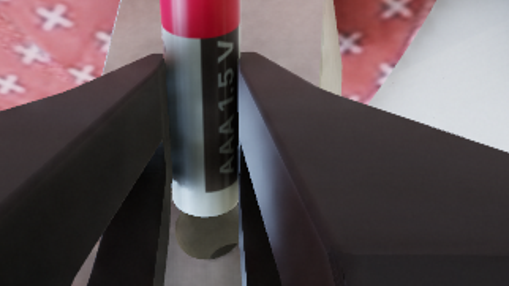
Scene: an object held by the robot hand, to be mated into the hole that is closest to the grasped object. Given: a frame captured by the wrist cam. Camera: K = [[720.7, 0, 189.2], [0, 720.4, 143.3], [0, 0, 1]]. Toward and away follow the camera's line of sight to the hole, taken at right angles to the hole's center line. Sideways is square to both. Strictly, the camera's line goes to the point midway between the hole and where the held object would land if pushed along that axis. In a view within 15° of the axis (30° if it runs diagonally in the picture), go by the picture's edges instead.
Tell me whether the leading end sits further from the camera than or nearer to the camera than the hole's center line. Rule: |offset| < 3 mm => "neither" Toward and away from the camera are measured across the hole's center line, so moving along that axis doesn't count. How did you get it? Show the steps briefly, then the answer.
Leading end at [206, 197], hole at [209, 226]
Gap along the axis ≈ 4.5 mm
Pushed straight in, it lands at [213, 211]
Its miss has a component of 11.9 px further from the camera
Scale that way ≈ 5.54 px/mm
Offset = 11.9 / 5.54 = 2.1 mm
Final answer: neither
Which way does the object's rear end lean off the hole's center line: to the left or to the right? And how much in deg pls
Right, 19°
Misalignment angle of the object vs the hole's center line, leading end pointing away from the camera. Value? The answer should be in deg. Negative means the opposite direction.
-16
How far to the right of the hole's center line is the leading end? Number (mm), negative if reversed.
1.6
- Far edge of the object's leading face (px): [193, 178]
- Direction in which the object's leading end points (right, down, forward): [0.04, 0.82, 0.58]
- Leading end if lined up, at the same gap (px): [202, 213]
